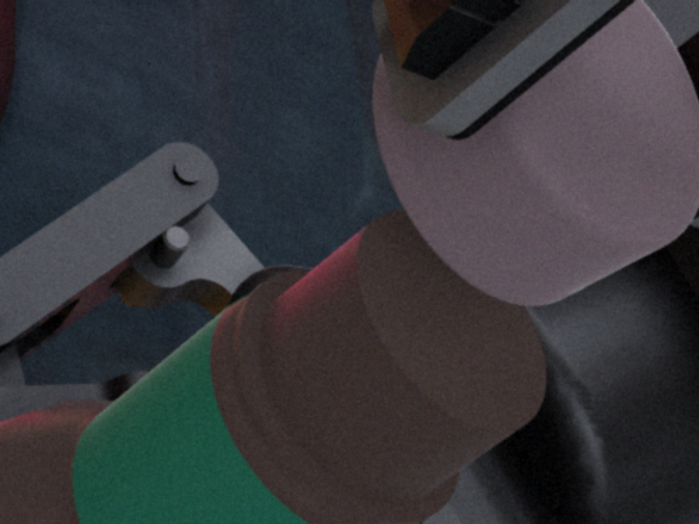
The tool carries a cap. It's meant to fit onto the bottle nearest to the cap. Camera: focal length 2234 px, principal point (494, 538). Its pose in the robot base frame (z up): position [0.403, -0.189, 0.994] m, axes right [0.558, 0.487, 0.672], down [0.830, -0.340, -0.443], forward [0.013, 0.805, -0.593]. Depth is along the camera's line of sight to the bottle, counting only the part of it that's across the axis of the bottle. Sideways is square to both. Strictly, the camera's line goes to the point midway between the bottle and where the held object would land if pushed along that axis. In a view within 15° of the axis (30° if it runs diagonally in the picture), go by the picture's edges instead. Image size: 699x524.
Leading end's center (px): (488, 158)
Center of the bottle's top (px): (455, 318)
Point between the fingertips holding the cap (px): (574, 94)
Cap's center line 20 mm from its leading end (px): (606, 92)
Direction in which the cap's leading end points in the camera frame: [-0.70, 0.28, 0.66]
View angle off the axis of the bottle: 56°
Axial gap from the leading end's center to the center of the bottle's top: 11 mm
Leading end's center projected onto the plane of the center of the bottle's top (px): (429, 206)
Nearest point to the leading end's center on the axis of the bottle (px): (516, 272)

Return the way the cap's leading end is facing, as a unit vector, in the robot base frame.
[-0.15, 0.09, -0.98]

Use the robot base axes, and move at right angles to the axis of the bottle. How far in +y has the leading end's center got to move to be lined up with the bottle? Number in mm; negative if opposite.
-9

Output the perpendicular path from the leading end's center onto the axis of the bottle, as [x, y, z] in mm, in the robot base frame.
[14.3, -9.3, 0.0]

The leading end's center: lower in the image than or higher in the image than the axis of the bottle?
Higher

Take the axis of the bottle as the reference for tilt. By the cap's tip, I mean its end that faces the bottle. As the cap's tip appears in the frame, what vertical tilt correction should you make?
Tip tilted down

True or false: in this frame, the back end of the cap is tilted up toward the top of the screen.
False

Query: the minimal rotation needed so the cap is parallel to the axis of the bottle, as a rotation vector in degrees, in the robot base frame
[-5, -9, 0]

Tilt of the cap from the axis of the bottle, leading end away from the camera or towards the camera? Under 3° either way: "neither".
Away

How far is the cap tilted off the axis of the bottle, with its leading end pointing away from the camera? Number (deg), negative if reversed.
+6

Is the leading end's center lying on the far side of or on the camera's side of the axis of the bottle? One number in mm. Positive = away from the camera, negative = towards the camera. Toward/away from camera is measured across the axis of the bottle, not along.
+11
